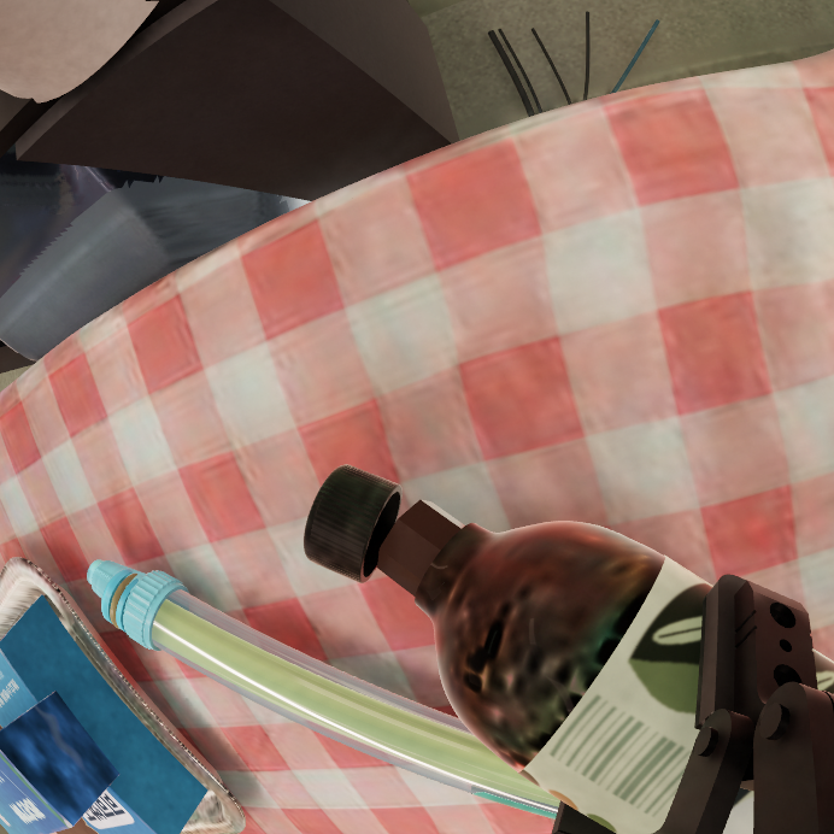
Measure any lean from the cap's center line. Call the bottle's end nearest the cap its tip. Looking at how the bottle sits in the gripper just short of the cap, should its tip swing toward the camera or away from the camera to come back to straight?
Its tip should swing 10° toward the camera.

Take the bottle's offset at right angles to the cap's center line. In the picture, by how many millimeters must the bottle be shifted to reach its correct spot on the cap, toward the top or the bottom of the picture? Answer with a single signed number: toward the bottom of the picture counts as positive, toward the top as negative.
+2.4 mm

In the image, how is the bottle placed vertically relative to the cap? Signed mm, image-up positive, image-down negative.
+2.4 mm

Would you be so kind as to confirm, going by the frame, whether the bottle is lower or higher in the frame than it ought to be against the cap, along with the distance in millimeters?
Higher, 2.4 mm

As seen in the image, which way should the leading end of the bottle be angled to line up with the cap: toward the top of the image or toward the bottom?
bottom

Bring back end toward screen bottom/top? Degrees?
Toward screen top, 14°
